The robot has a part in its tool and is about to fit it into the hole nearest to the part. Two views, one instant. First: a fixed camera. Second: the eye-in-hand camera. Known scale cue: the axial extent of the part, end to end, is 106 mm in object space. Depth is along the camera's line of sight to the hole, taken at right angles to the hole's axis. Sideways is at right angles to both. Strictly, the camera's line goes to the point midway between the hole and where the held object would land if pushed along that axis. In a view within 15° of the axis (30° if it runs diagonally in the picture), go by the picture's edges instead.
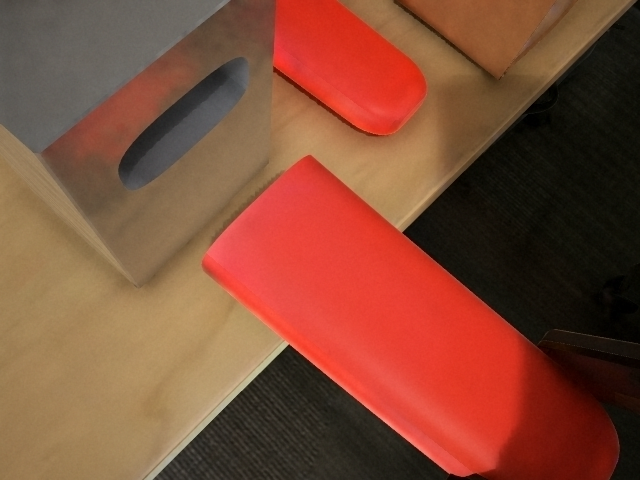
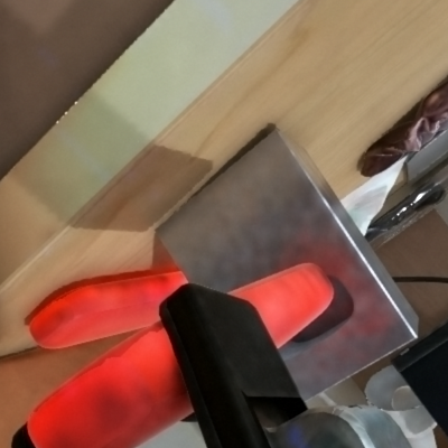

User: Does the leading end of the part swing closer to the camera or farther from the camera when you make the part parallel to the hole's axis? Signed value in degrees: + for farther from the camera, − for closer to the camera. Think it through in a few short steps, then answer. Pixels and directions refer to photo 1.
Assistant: If it were straight, the part would be seen about 75° from end-on
It's seen about 74° from end-on
Its back end leans 75 - 74 = 1° closer to the camera, so its leading end points farther from the camera
Final answer: -1
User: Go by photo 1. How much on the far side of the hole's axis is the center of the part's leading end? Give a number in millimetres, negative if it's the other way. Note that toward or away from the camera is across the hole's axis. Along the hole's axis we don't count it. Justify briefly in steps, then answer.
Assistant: Photo 1: leading end at (259, 212), hole at (188, 123)
Photo 2: leading end at (278, 309), hole at (300, 319)
Let g be the gap along the axis, d the offset away from photo 1's camera, and s the offset downward in photo 1
s ≈ 6.2 mm
In photo 1 it looks 28.2 mm out along the axis: 0.9 g + 0.43 d - 0.01 s = 28.2
In photo 2 it looks -7.6 mm across the axis (down is positive): -0.95 d - 0.31 s = -7.6
Solving: g = 28.5 mm, d = 6.0 mm
Final answer: +6.0
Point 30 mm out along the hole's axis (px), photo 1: (273, 193)
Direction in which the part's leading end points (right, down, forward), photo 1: [-0.76, -0.63, 0.16]
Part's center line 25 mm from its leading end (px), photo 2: (256, 321)
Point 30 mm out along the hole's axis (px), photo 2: (280, 333)
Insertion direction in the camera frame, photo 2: [0.30, -0.14, 0.94]
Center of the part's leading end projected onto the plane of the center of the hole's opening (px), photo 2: (297, 299)
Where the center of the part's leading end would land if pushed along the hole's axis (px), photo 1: (181, 147)
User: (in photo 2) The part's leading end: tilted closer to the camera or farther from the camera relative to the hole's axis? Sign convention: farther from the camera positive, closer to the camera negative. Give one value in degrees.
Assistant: 0
